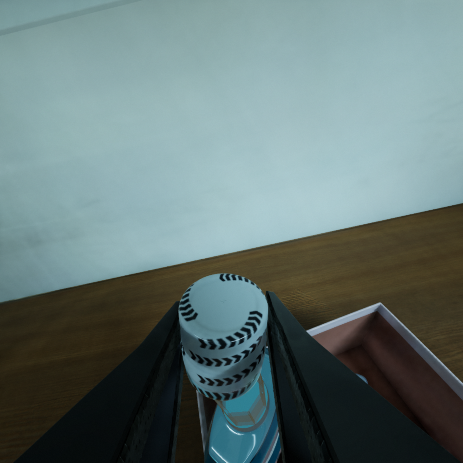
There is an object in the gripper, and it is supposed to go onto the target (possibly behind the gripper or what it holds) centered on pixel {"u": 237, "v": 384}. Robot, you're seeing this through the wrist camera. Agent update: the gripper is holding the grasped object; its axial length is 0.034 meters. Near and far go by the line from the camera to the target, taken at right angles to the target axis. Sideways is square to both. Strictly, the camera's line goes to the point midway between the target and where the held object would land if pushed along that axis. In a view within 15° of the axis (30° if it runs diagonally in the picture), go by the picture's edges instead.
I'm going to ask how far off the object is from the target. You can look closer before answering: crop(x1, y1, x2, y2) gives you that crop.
crop(120, 280, 290, 450)
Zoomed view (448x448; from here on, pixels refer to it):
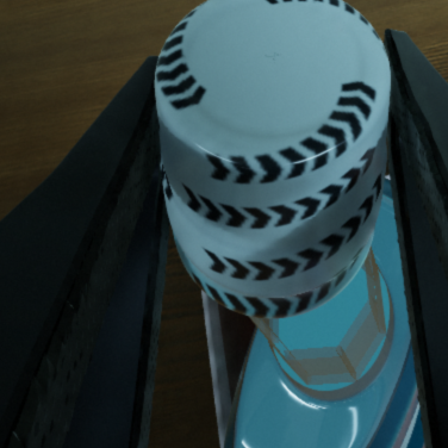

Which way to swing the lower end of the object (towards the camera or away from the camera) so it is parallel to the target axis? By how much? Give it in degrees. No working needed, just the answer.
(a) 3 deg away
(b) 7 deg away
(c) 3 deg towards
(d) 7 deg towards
a

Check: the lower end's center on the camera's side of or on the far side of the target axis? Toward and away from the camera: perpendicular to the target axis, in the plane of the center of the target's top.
far side

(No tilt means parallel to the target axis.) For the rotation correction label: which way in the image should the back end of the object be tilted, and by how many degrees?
Left, 15°

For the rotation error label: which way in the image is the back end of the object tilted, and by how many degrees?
Right, 15°

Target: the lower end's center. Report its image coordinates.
[274, 202]

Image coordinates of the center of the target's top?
[309, 275]

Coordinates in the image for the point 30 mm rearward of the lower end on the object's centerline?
[273, 75]

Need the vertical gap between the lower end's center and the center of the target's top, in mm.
30.7 mm

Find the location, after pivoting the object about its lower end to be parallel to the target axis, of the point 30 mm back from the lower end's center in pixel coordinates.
[227, 112]

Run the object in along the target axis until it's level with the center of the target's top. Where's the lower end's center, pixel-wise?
[306, 262]
